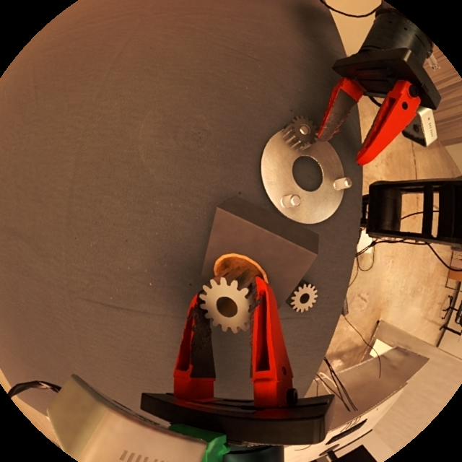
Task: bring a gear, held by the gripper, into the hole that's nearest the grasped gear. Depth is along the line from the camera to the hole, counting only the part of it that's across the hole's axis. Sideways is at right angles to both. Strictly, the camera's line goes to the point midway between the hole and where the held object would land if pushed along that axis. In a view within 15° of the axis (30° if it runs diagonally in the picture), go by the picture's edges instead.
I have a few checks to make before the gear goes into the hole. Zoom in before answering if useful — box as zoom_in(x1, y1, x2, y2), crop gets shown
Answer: zoom_in(200, 250, 330, 380)
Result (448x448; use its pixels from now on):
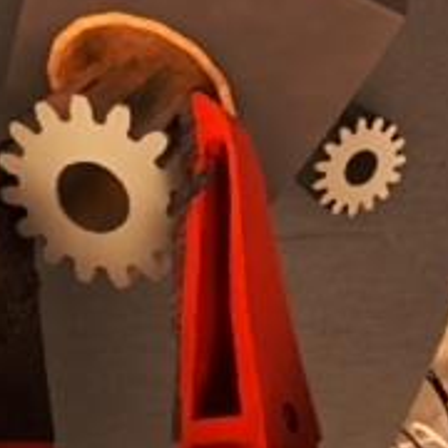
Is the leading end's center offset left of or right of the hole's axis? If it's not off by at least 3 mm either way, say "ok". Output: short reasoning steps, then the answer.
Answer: Leading end at (140, 146), hole at (137, 99)
Gap along the axis ≈ 15.8 mm
Pushed straight in, it lands at (165, 103)
Its miss has a component of 26.2 px right
Scale that way ≈ 4.13 px/mm
Offset = 26.2 / 4.13 = 6.3 mm
So: right
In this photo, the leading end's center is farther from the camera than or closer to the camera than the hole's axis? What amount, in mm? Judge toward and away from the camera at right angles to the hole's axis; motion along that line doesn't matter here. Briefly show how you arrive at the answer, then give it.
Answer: Leading end at (140, 146), hole at (137, 99)
Gap along the axis ≈ 15.8 mm
Pushed straight in, it lands at (165, 103)
Its miss has a component of 11.6 px closer to the camera
Scale that way ≈ 2.88 px/mm
Offset = 11.6 / 2.88 = 4.0 mm
So: 4.0 mm closer
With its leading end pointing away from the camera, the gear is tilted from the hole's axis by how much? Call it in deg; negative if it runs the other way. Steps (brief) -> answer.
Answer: If it were straight, the gear would be seen about 50° from end-on
It's seen about 32° from end-on
Its back end leans 50 - 32 = 18° closer to the camera, so its leading end points farther from the camera
So: 18
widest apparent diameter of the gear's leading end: 189 px
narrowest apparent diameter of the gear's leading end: 160 px
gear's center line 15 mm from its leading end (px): (113, 174)
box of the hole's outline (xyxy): [56, 23, 224, 166]
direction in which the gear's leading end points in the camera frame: [0.40, -0.10, 0.91]
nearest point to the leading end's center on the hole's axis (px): (109, 141)
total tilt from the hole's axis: 19°
